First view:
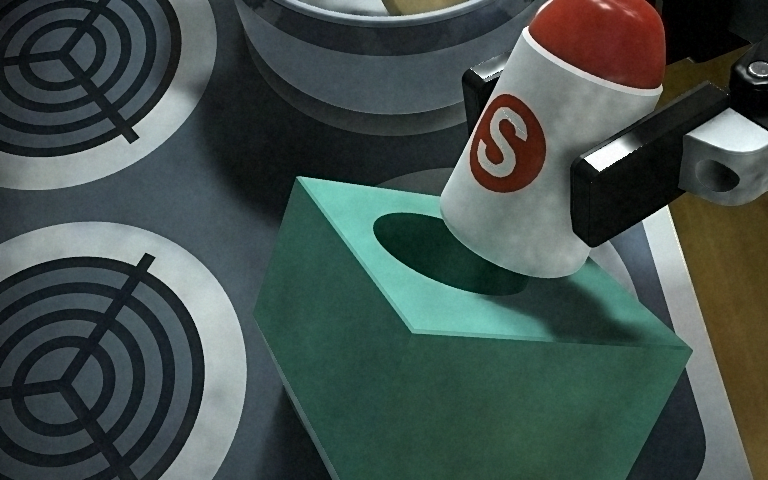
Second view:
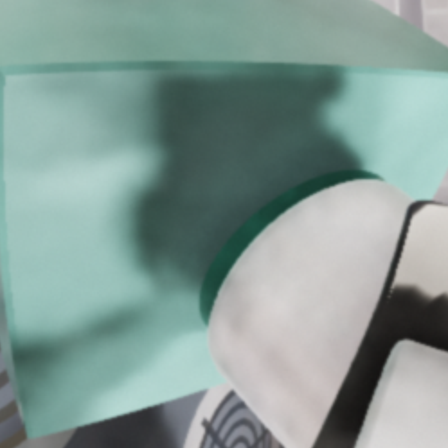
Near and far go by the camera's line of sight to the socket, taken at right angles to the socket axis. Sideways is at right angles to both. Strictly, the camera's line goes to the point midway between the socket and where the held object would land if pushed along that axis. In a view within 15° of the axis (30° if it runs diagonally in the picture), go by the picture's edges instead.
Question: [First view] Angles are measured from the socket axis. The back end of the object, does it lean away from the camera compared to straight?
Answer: No

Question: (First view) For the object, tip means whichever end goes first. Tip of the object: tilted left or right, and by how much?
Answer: Left by 2°

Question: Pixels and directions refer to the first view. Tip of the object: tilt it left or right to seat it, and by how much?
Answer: Right by 2°

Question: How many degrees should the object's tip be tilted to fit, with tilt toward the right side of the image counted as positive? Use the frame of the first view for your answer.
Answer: 2°

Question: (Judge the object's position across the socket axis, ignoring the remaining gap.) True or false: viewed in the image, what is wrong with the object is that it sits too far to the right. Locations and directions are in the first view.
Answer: True

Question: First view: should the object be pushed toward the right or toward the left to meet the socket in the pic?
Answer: toward the left

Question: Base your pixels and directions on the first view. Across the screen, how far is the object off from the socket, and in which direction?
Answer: 11.0 mm to the right

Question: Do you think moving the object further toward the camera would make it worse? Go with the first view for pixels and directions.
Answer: Yes
